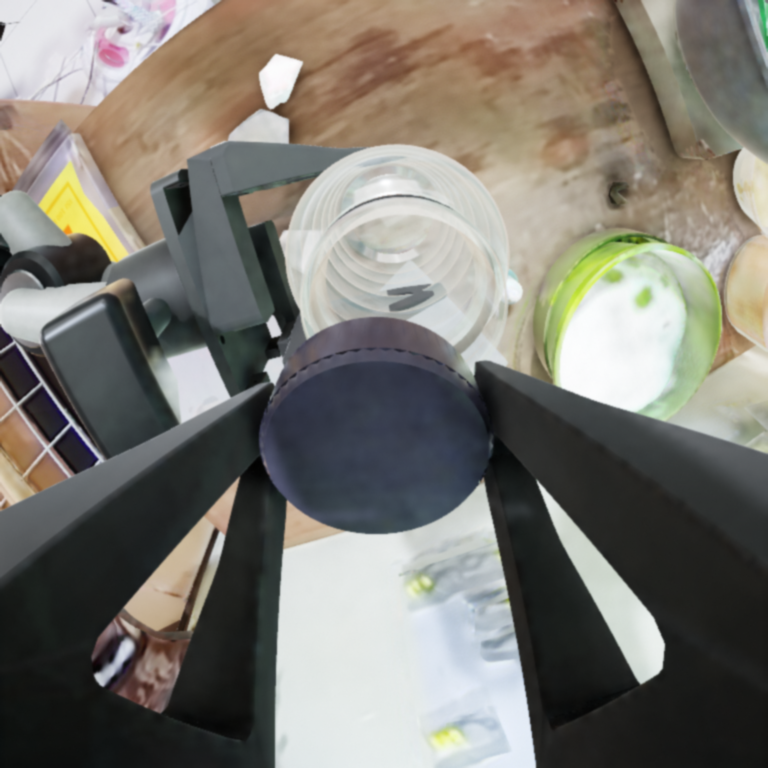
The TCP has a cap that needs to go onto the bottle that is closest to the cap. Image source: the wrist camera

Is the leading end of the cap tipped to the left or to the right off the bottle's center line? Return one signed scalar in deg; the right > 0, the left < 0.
-1.8
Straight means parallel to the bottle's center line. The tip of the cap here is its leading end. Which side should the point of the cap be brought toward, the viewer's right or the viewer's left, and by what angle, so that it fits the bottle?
The viewer's right, 1.8°
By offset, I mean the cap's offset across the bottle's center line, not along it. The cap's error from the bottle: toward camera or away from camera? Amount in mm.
Away from camera, 19 mm.
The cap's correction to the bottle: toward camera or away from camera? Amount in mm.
Toward camera, 19 mm.
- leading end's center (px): [376, 414]
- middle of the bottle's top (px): [404, 311]
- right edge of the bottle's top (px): [508, 312]
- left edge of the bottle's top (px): [299, 313]
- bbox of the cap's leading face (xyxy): [274, 316, 477, 488]
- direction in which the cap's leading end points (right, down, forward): [-0.02, -0.49, 0.87]
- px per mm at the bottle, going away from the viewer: 5.5
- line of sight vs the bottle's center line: 19.4 degrees
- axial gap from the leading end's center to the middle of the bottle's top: 3 mm
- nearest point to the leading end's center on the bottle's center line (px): [405, 317]
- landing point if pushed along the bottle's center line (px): [376, 405]
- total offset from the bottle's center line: 20 mm
